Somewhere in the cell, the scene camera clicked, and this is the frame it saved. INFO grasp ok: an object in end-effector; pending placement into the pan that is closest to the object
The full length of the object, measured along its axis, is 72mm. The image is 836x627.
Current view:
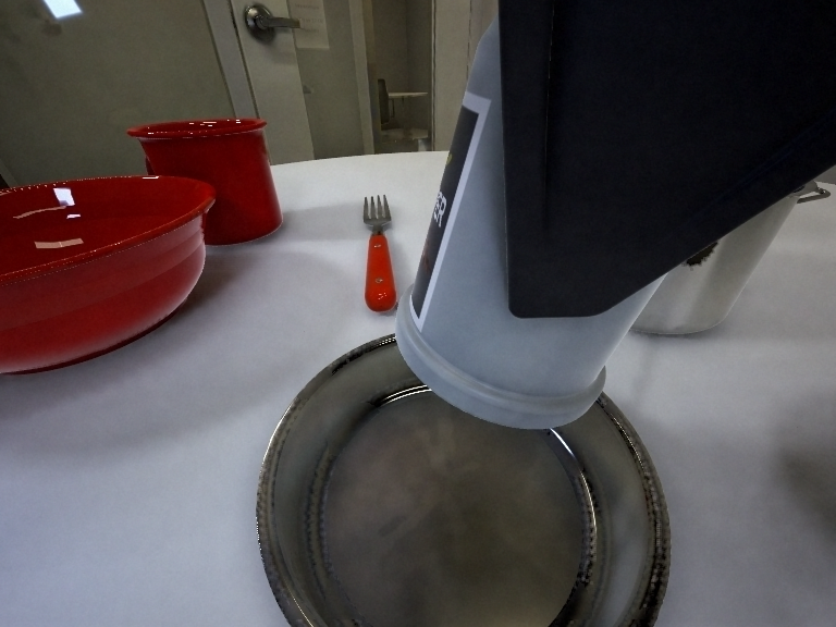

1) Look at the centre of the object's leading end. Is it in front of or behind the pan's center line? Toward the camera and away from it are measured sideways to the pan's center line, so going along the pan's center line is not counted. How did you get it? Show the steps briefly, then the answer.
Bottom at [492, 344], pan at [453, 437]
Gap along the axis ≈ 27.3 mm
Pushed straight in, it lands at [482, 419]
Its miss has a component of 22.4 px away from the viewer
Scale that way ≈ 3.08 px/mm
Offset = 22.4 / 3.08 = 7.3 mm
Answer: Behind

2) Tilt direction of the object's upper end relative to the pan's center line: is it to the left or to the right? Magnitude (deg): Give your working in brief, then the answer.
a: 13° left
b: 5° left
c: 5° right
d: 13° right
Bottom at [492, 344]
10 mm back along its center line: [507, 311]
If it were straight, that would be at [497, 309]
The difference has a component of 10.4 px to the right
At about 4.75 px/mm, that's 10.4 / 4.75 = 2.2 mm
Its upper end leans asin(2.2 / 10) = 13° that way, so its bottom points to the left
Answer: d

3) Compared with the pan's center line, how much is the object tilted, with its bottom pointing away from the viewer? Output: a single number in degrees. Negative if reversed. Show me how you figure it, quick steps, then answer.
Bottom at [492, 344]
10 mm back along its center line: [507, 311]
If it were straight, that would be at [497, 309]
The difference has a component of 0.1 px toward the viewer
At about 2.57 px/mm, that's 0.1 / 2.57 = 0.0 mm
Its upper end leans asin(0.0 / 10) = 0° that way
Answer: 0

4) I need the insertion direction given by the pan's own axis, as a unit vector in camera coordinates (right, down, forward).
[0.02, 0.82, 0.57]

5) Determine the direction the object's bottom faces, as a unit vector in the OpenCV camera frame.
[-0.19, 0.78, 0.60]
